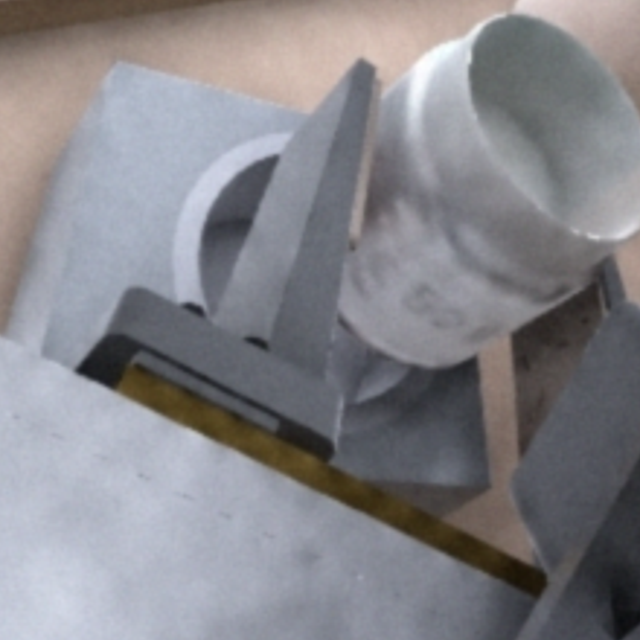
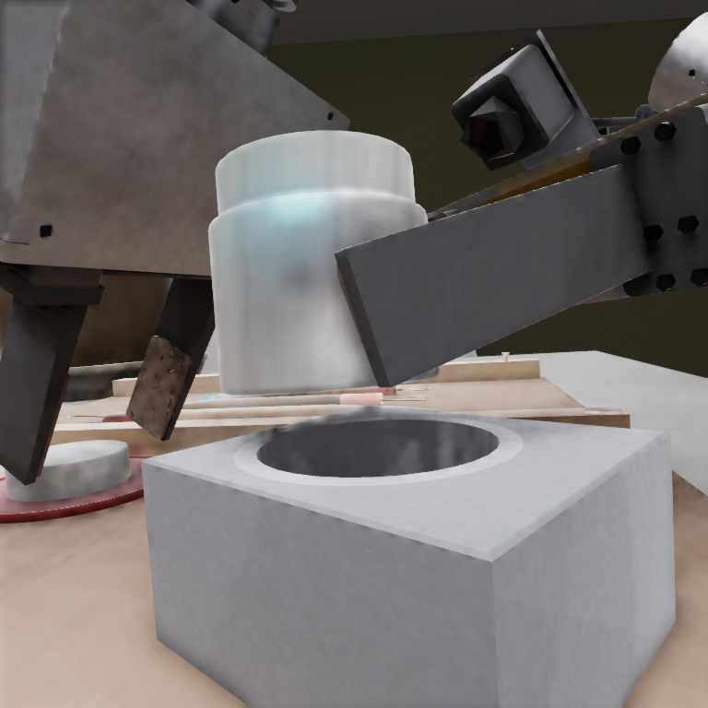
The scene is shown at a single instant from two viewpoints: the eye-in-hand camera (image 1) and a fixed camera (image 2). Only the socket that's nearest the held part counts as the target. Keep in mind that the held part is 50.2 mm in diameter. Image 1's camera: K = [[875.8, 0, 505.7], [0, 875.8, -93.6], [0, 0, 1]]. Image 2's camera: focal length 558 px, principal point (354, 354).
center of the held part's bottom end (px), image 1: (405, 240)
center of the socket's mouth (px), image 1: (324, 266)
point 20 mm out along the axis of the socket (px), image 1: (372, 218)
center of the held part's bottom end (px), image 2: (331, 385)
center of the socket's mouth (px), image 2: (376, 442)
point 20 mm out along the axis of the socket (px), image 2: (371, 352)
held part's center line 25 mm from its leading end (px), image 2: (323, 278)
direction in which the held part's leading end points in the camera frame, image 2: [0.08, 1.00, -0.01]
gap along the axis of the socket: 12.6 mm
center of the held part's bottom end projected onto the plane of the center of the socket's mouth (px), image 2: (335, 438)
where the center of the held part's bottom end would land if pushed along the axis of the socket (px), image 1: (375, 269)
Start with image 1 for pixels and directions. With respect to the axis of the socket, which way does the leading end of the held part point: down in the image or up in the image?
up
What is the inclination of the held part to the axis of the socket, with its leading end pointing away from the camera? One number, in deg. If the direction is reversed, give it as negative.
-1
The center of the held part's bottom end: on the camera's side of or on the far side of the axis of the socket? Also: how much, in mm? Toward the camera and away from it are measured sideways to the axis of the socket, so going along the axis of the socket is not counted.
9.0 mm to the far side
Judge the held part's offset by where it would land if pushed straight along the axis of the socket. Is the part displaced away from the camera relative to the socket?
Yes
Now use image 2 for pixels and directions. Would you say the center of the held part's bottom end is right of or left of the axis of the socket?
left
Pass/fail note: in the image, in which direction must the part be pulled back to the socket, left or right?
Right
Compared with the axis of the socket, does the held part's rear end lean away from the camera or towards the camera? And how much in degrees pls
4° away
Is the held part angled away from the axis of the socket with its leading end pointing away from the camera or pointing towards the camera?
towards
